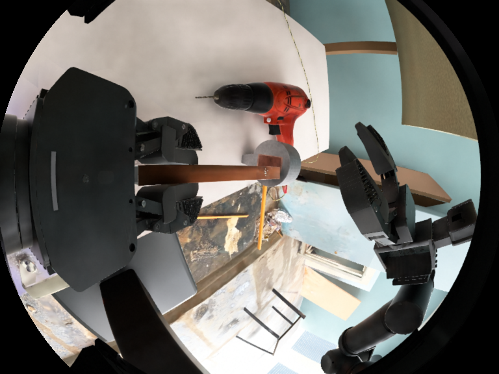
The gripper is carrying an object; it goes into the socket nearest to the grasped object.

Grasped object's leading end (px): (269, 172)
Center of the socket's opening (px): (269, 163)
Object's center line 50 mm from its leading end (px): (246, 172)
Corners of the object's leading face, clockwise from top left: (260, 166), (280, 166), (279, 179), (260, 177)
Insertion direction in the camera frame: [0.67, -0.06, 0.74]
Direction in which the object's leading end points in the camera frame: [0.73, -0.06, 0.68]
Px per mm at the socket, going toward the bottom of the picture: 0.6
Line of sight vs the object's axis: 40°
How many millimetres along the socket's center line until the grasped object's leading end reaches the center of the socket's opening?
Hard to tell at this size: about 0 to 14 mm. A closer look would help.
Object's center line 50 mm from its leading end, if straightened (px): (248, 172)
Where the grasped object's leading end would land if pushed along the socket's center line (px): (272, 172)
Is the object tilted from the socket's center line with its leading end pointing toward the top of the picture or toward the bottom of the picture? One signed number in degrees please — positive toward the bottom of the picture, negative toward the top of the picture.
0
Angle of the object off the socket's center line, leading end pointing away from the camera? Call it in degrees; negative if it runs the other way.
-5
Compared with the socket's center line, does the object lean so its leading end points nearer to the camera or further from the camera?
Nearer
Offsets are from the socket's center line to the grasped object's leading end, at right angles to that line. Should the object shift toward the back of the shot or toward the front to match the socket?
Toward the back
